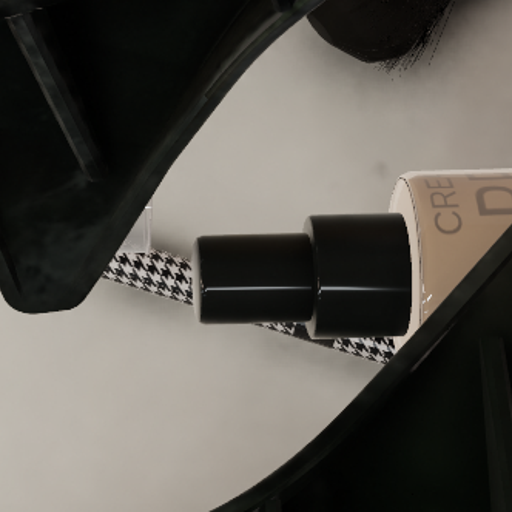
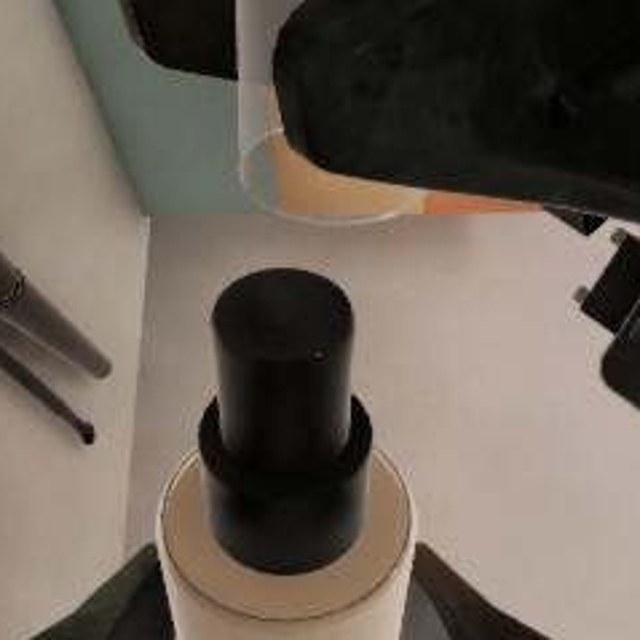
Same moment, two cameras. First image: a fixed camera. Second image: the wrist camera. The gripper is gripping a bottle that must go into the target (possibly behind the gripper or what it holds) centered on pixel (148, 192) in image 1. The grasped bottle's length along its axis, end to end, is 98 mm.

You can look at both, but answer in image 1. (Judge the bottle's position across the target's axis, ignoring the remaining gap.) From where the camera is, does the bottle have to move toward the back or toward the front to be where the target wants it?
front

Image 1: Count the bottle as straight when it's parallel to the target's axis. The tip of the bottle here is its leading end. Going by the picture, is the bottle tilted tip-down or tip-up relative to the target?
tip-down

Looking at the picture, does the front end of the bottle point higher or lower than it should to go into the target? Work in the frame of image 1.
lower

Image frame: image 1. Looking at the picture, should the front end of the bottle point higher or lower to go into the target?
higher

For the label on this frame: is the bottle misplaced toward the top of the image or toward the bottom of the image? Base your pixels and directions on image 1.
Bottom

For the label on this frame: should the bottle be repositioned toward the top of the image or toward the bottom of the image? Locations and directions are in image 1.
Top
